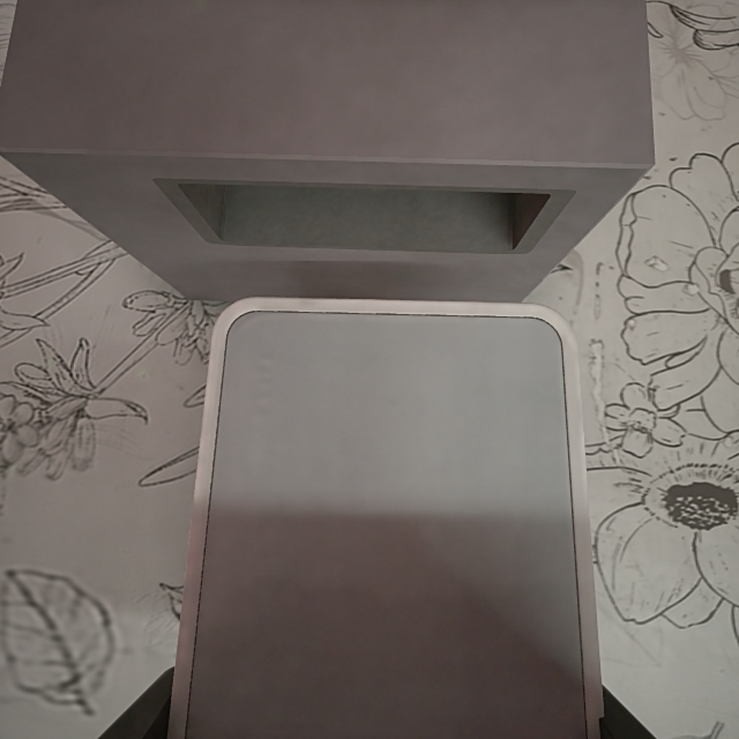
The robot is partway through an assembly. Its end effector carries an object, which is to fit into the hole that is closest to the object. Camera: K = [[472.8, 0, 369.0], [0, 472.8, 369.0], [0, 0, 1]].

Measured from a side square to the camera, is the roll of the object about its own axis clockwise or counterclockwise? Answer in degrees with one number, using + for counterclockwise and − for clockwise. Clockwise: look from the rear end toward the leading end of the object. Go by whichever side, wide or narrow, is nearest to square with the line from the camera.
-1.3

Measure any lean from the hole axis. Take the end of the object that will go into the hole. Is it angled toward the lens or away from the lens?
Away from the lens

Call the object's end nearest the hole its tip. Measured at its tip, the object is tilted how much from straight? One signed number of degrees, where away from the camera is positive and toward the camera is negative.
+4.2°

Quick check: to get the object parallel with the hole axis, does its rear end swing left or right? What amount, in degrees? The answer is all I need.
left, 0.9 degrees
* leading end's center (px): (392, 318)
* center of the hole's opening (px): (364, 221)
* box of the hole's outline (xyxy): [175, 183, 552, 252]
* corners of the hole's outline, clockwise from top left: (175, 183), (552, 193), (513, 252), (222, 242)
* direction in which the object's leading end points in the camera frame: [0.03, -0.97, 0.23]
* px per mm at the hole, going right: 4.6
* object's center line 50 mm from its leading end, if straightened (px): (382, 572)
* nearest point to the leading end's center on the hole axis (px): (359, 317)
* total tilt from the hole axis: 4.3 degrees
